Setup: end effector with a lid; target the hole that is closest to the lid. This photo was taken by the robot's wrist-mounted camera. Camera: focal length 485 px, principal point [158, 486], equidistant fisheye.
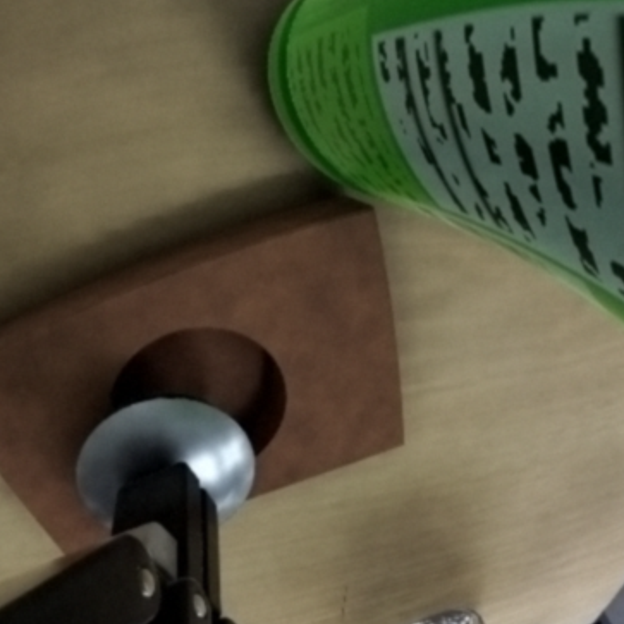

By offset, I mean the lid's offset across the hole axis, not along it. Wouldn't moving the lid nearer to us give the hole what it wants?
Yes
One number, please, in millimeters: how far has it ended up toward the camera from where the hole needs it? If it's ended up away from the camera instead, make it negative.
-11.3 mm
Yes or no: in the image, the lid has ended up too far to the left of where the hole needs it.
Yes
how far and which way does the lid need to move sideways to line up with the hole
13.0 mm right
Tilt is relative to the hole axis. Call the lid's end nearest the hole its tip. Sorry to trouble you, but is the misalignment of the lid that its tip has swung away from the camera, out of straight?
Yes
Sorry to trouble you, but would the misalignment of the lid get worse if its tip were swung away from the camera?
Yes
